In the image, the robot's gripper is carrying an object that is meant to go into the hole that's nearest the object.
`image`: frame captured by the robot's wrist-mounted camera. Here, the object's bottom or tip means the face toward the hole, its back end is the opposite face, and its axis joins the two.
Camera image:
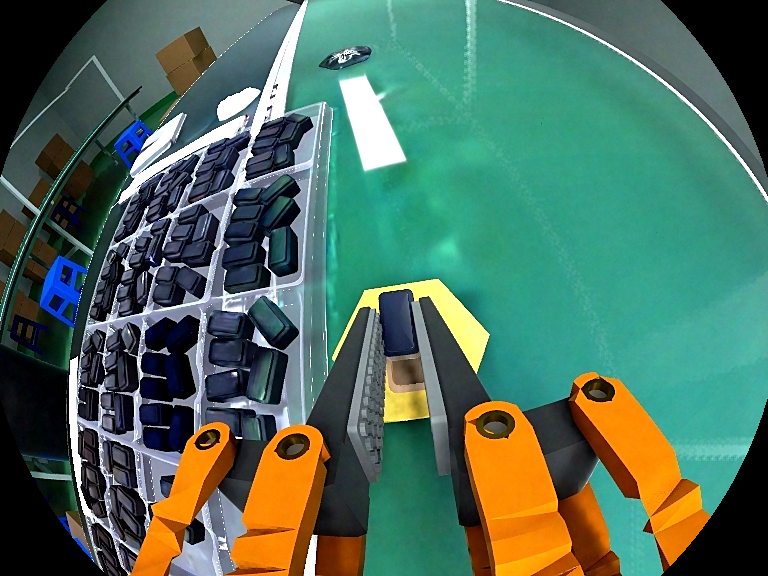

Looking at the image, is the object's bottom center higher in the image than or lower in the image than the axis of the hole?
Higher
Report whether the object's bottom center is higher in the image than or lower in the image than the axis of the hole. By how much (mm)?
8.2 mm higher
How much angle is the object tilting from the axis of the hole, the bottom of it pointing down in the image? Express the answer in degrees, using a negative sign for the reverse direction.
0
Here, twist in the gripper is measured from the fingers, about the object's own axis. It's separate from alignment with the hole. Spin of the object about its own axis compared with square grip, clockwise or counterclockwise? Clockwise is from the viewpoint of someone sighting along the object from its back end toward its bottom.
Clockwise
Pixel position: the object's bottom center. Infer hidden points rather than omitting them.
[401, 328]
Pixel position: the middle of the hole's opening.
[410, 347]
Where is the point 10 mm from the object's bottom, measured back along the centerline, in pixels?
[398, 322]
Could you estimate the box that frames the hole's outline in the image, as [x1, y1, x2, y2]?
[385, 310, 437, 386]
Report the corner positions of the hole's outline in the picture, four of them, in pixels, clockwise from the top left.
[385, 317], [425, 310], [437, 380], [393, 386]
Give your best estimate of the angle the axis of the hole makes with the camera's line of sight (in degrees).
12
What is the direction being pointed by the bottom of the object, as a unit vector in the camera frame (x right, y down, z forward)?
[0.16, 0.40, 0.90]
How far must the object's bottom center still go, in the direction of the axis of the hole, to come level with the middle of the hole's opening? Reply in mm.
Unclear from nearly end-on: probably 0 to 11 mm. A side view would help.
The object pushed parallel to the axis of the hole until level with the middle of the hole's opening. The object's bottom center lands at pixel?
[401, 329]
